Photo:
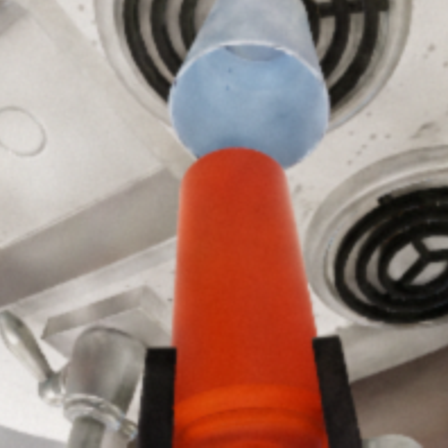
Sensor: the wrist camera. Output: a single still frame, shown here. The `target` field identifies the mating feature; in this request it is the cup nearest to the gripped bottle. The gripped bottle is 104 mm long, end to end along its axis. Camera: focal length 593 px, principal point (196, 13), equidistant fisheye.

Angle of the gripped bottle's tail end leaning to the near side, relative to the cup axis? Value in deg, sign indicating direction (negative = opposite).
1
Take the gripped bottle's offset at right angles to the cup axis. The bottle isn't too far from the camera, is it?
Yes, it is.
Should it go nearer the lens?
Yes
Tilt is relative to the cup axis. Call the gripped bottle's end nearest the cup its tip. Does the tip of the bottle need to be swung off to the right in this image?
Yes.
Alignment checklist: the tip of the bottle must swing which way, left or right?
right
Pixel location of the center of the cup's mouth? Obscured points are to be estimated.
(248, 113)
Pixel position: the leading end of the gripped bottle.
(234, 188)
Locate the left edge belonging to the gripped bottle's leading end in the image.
(180, 186)
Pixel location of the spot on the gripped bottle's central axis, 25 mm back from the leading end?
(238, 245)
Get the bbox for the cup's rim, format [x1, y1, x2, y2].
[172, 43, 326, 173]
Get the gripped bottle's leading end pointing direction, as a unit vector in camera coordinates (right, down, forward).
[0.01, -0.38, 0.93]
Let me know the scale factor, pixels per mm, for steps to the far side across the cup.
2.8
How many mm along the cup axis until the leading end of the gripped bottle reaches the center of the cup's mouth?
8 mm
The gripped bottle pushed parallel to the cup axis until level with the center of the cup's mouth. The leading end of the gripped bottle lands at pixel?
(236, 173)
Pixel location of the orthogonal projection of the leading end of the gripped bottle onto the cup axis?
(247, 127)
